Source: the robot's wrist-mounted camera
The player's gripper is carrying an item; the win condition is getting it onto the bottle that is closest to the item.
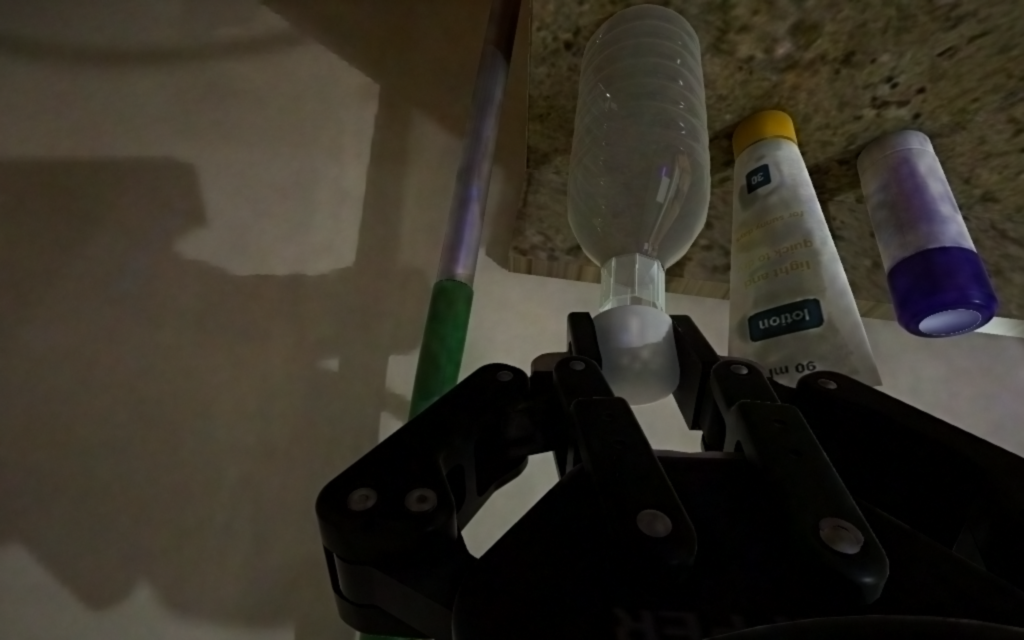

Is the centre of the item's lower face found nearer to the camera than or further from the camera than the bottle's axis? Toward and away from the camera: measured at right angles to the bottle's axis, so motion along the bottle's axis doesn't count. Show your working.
Leading end at [628, 329], bottle at [631, 311]
Gap along the axis ≈ 13.7 mm
Pushed straight on, it lands at [629, 295]
Its miss has a component of 16.0 px nearer to the camera
Scale that way ≈ 1.57 px/mm
Offset = 16.0 / 1.57 = 10.2 mm
=> Nearer
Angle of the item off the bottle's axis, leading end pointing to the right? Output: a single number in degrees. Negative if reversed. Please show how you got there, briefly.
Leading end at [628, 329]
20 mm back along its center line: [634, 383]
If it were straight, that would be at [626, 384]
The difference has a component of 8.2 px to the right
At about 3.31 px/mm, that's 8.2 / 3.31 = 2.5 mm
Its tail end leans asin(2.5 / 20) = 7° that way, so its leading end points to the left
=> -7
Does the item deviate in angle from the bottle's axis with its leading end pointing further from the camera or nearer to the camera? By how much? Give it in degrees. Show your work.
If it were straight, the item would be seen about 59° from end-on
It's seen about 56° from end-on
Its tail end leans 59 - 56 = 3° nearer to the camera, so its leading end points further from the camera
=> Further, 3°
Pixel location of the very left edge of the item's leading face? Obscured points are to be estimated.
[584, 332]
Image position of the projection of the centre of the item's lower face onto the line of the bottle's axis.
[630, 344]
